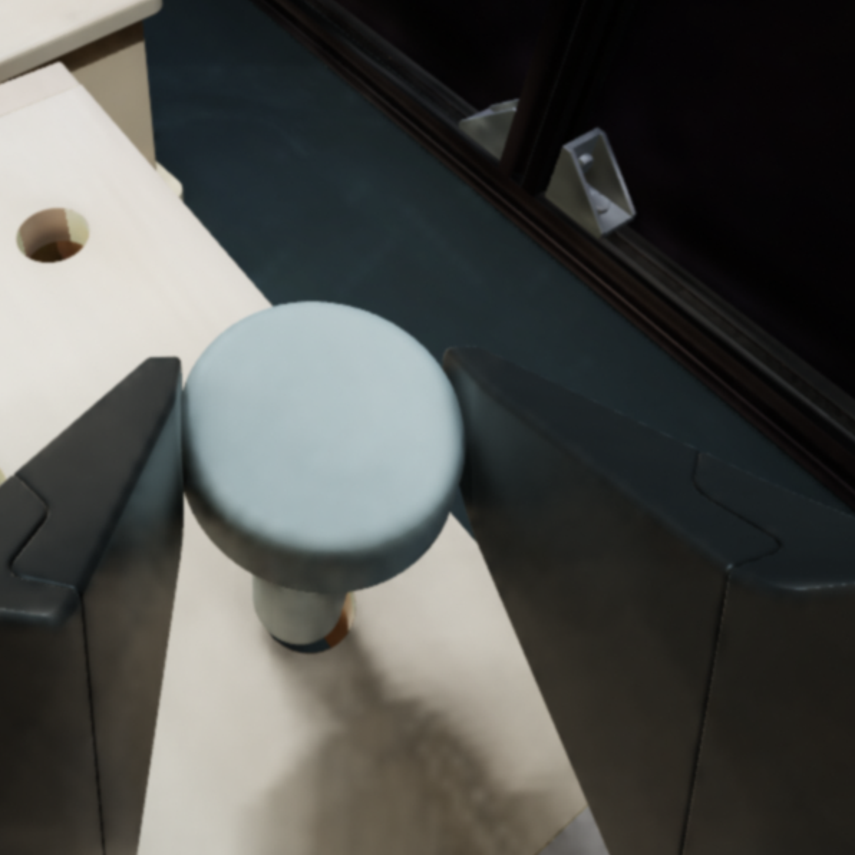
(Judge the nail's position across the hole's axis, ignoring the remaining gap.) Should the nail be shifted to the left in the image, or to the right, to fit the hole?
It should be shifted to the right.
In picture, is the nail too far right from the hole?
No
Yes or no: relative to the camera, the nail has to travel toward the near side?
No
